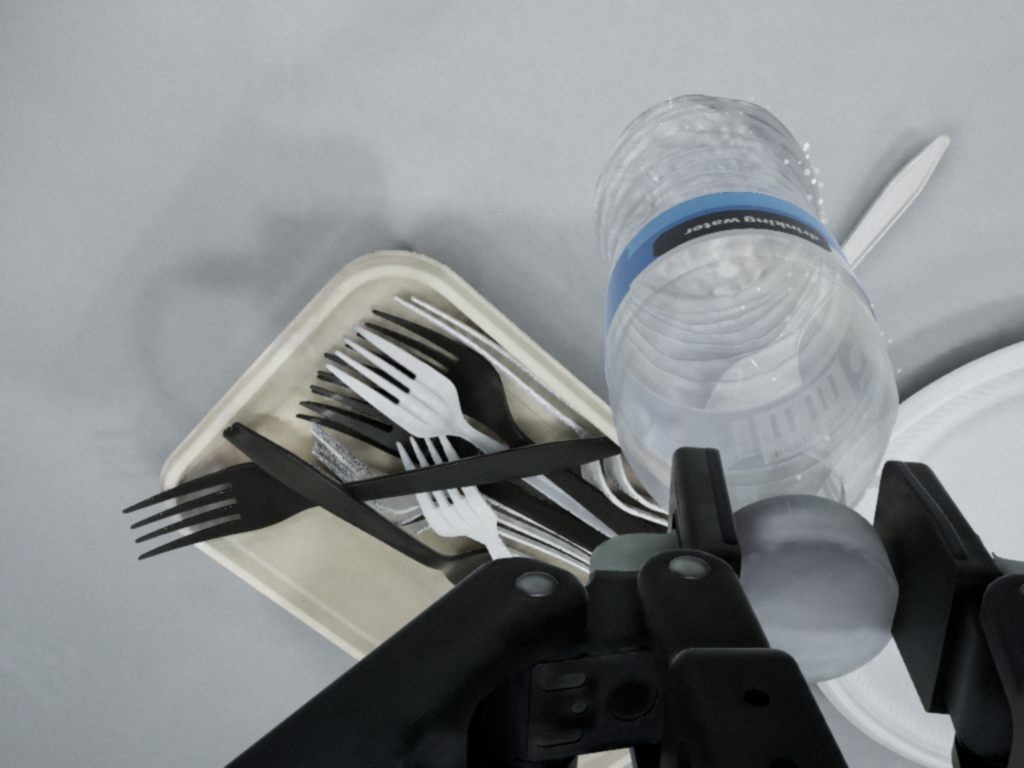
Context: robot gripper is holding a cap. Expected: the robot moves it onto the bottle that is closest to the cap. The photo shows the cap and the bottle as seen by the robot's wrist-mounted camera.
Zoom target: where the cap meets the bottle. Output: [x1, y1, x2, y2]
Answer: [650, 410, 960, 720]
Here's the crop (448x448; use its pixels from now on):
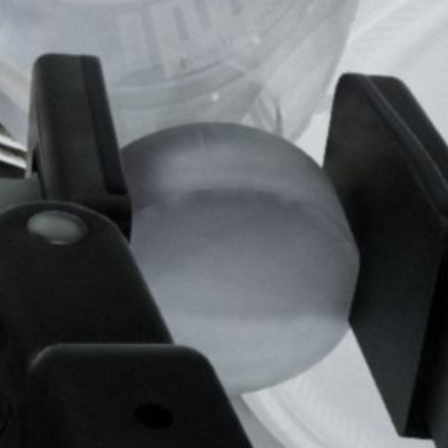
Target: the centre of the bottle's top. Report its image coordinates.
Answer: (191, 184)
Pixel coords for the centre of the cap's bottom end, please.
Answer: (202, 225)
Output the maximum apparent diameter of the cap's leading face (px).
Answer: 271 px
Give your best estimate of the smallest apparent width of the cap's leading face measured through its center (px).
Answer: 205 px
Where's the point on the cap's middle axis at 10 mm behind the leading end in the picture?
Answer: (216, 286)
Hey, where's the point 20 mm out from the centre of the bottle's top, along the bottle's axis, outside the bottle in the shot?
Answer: (219, 296)
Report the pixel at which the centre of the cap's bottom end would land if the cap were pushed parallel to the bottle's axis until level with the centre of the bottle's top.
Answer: (183, 150)
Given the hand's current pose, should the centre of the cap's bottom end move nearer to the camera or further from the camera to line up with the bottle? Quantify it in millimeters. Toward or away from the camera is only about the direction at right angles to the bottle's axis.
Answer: further, 5.2 mm
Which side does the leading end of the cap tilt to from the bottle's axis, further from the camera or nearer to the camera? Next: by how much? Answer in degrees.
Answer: 0°
